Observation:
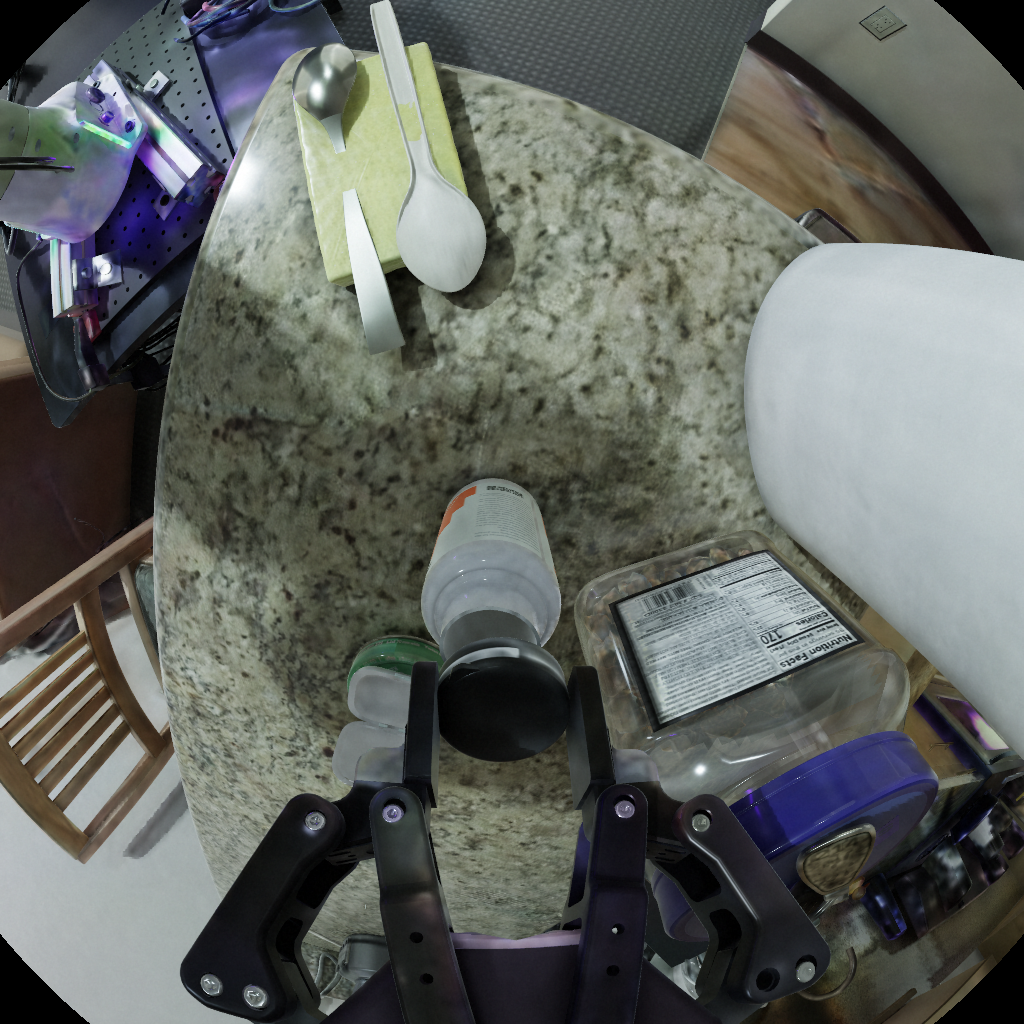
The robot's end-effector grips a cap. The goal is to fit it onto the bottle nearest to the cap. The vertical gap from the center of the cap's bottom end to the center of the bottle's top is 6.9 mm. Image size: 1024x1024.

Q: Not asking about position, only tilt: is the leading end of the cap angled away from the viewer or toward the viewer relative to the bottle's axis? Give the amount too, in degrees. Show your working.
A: Leading end at (501, 689)
10 mm back along its center line: (501, 710)
If it were straight, that would be at (501, 711)
The difference has a component of 1.4 px toward the viewer
At about 2.31 px/mm, that's 1.4 / 2.31 = 0.6 mm
Its rear end leans asin(0.6 / 10) = 3° that way, so its leading end points away from the viewer
Final answer: Away, 3 deg

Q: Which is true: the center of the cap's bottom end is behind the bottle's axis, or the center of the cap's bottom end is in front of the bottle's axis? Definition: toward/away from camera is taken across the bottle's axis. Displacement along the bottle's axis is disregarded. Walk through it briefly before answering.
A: Leading end at (501, 689), bottle at (489, 648)
Gap along the axis ≈ 6.9 mm
Pushed straight on, it lands at (500, 674)
Its miss has a component of 25.9 px away from the viewer
Scale that way ≈ 2.4 px/mm
Offset = 25.9 / 2.4 = 10.8 mm
Final answer: Behind

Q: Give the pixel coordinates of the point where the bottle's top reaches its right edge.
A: (541, 648)

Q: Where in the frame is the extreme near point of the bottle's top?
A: (489, 606)

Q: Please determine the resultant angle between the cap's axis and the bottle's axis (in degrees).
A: 4 deg
